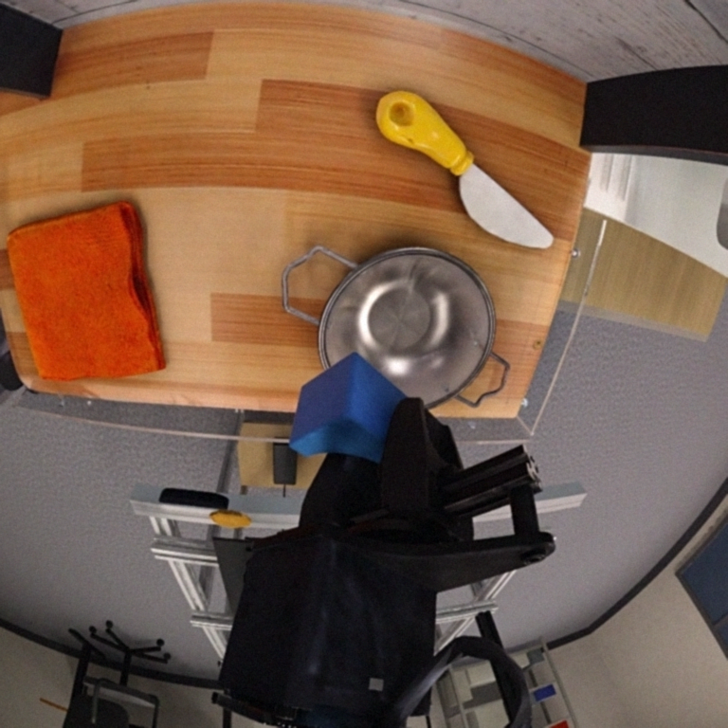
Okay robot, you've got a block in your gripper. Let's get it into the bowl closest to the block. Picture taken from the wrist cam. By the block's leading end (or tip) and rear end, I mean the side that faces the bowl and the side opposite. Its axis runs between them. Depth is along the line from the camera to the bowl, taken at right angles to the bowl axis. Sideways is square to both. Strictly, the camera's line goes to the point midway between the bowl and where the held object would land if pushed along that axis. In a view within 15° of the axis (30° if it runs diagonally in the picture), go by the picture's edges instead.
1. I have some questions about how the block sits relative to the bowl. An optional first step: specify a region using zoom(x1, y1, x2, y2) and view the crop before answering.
zoom(190, 150, 580, 540)
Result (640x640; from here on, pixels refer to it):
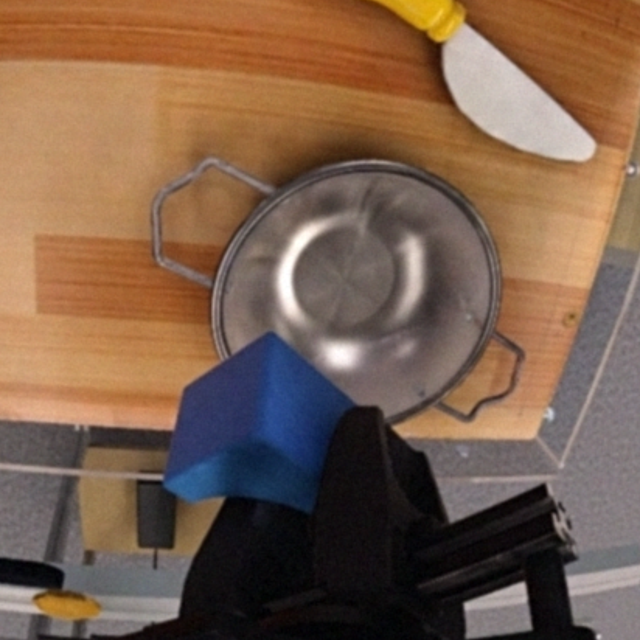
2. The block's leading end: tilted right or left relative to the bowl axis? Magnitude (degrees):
right, 15°
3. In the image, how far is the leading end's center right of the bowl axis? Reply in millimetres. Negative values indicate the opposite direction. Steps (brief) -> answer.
Leading end at (306, 425), bowl at (364, 312)
Gap along the axis ≈ 45.8 mm
Pushed straight in, it lands at (284, 342)
Its miss has a component of 86.3 px left
Scale that way ≈ 3.13 px/mm
Offset = 86.3 / 3.13 = 27.6 mm
Final answer: -27.6
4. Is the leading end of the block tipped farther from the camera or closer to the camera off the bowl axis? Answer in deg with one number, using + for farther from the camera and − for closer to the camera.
-9
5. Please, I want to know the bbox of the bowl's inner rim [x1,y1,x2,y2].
[223, 172, 493, 427]
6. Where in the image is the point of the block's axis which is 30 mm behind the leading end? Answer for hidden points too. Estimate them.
(303, 525)
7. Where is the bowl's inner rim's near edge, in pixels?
(314, 183)
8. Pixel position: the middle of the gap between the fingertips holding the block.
(333, 452)
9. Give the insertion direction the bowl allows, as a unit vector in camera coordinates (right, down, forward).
[-0.13, -0.47, 0.87]
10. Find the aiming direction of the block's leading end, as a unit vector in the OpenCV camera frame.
[0.05, -0.67, 0.74]
